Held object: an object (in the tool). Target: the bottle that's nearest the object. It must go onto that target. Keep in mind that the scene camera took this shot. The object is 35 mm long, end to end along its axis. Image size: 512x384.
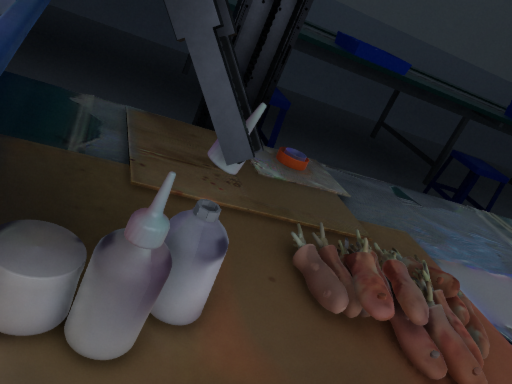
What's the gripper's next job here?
Tilt the object's tail end 13° to the left, pivoting on its lower end. Move the object 2.3 mm to the right and 4.2 mm further from the camera. Then slide it straight on.
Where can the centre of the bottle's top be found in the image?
(209, 205)
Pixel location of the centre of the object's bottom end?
(221, 163)
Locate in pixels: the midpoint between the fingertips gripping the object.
(245, 155)
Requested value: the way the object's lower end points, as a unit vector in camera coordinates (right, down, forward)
[-0.57, 0.72, 0.39]
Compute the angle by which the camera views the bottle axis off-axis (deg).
63
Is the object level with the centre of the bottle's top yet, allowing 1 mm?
no
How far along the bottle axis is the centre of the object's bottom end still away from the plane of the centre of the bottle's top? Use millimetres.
24.5 mm
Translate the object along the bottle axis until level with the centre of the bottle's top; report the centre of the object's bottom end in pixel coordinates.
(203, 207)
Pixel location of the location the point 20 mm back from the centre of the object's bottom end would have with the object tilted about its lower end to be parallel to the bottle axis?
(237, 125)
